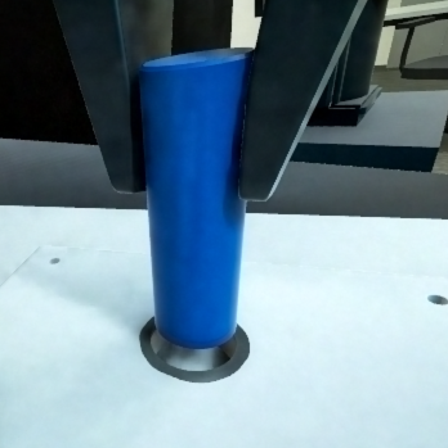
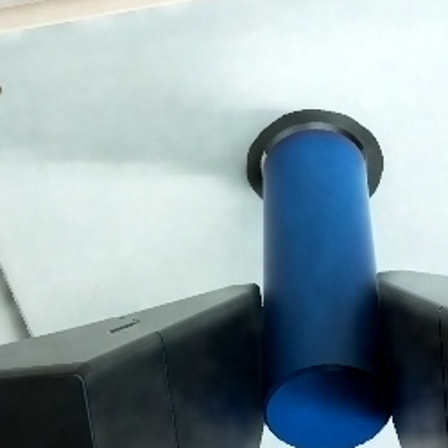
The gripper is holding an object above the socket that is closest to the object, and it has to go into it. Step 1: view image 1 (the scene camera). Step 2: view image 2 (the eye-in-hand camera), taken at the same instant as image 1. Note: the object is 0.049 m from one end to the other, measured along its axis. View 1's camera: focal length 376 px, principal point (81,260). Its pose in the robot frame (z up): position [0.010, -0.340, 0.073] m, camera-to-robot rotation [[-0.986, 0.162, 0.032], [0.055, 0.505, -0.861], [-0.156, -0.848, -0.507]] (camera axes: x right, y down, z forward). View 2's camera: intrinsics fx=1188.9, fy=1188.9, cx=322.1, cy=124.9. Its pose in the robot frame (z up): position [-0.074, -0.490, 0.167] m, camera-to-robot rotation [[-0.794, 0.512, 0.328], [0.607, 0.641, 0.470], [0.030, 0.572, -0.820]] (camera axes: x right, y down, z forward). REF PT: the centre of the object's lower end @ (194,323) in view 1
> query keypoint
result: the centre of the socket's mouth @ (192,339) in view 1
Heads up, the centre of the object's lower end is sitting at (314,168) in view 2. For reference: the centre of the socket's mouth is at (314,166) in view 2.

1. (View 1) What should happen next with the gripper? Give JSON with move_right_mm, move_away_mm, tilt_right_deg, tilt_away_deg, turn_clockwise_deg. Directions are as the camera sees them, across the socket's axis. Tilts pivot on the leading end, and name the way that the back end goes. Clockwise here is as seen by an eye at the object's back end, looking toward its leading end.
{"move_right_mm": -0.5, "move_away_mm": -1.7, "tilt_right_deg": 0, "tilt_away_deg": 0, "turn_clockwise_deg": 0}
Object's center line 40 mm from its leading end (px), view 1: (194,125)
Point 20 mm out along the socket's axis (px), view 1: (191,257)
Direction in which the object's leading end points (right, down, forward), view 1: [0.15, 0.84, 0.51]
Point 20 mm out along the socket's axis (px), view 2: (318,248)
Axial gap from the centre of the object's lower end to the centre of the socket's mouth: 3.0 mm
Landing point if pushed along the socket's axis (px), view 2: (313,157)
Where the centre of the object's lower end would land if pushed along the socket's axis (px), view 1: (194,333)
